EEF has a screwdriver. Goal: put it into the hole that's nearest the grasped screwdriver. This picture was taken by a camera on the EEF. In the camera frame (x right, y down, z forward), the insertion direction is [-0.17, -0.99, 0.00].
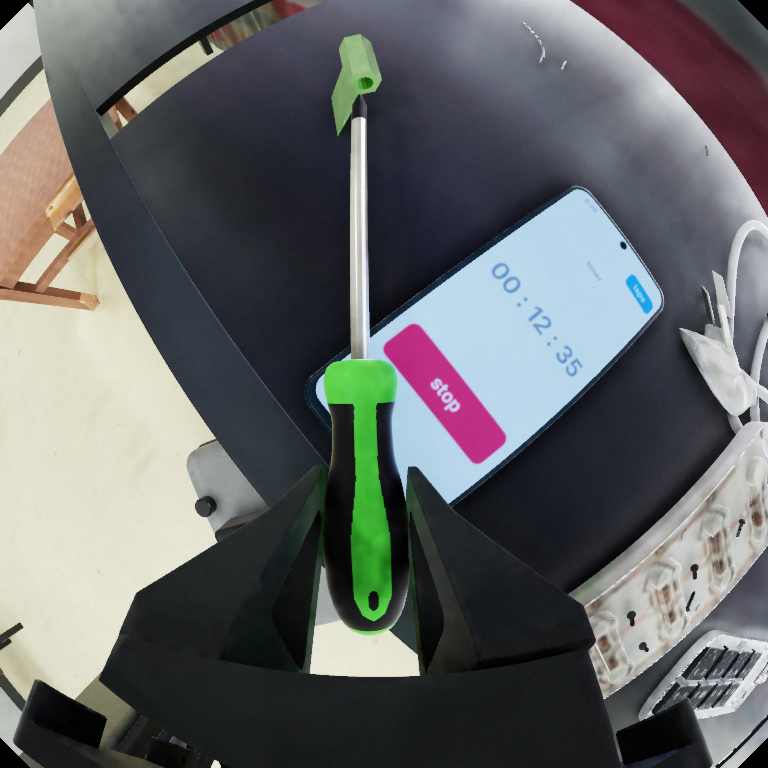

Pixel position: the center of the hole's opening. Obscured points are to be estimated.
(364, 83)

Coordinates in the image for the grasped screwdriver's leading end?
(359, 95)

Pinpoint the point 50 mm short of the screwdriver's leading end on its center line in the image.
(358, 193)

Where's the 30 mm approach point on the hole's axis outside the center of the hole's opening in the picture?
(376, 132)

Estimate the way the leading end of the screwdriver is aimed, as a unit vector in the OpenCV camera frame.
[-0.02, -1.00, 0.01]

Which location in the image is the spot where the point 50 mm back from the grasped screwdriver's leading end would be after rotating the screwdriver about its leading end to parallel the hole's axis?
(380, 192)

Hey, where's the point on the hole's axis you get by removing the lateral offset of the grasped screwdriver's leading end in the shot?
(367, 94)

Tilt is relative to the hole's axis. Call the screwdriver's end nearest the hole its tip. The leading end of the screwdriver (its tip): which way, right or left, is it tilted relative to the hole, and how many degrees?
Right, 8°

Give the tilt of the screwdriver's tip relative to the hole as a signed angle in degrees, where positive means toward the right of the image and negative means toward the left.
+8°

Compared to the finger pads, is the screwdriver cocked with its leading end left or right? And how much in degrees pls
Left, 2 deg

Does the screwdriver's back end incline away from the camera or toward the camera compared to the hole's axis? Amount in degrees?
Toward, 1 deg

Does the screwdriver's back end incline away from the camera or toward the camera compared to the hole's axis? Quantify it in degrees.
Toward, 1 deg
